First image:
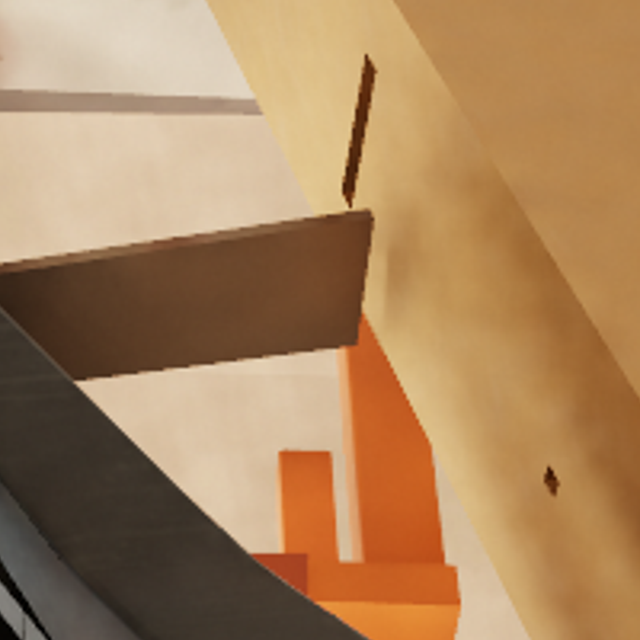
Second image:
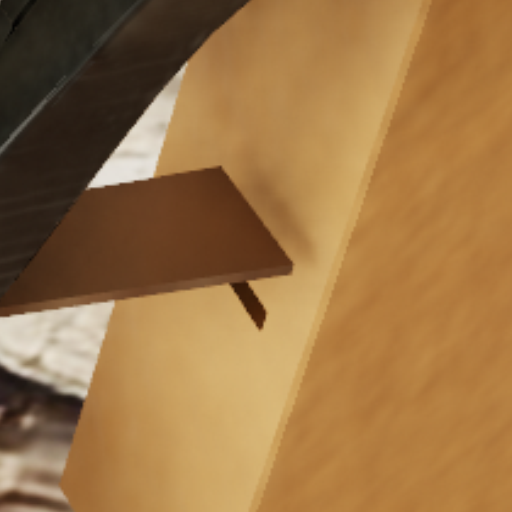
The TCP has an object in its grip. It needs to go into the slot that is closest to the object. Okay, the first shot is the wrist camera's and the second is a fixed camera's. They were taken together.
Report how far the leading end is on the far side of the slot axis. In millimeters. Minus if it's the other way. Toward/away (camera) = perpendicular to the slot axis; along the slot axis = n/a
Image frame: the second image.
-10.2
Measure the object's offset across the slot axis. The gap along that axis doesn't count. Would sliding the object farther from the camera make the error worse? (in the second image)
No
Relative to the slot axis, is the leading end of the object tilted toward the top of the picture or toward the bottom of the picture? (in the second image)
up
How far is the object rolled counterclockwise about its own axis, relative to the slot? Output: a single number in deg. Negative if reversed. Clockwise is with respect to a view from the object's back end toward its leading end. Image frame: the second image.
2
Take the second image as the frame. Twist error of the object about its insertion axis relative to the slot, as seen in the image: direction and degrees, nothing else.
counterclockwise 2°
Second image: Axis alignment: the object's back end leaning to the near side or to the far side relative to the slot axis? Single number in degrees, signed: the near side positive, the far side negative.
0
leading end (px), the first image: (363, 278)
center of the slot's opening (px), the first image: (358, 133)
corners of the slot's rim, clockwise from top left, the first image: (365, 51), (376, 70), (351, 211), (341, 192)
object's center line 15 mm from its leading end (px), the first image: (154, 310)
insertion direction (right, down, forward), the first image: [0.97, -0.13, 0.22]
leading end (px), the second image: (256, 219)
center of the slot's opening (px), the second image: (227, 266)
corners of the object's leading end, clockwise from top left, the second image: (221, 165), (294, 264), (291, 274), (219, 175)
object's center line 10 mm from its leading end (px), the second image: (140, 239)
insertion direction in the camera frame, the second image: [0.86, -0.12, 0.49]
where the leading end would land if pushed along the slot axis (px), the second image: (284, 215)
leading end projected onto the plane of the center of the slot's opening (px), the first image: (397, 273)
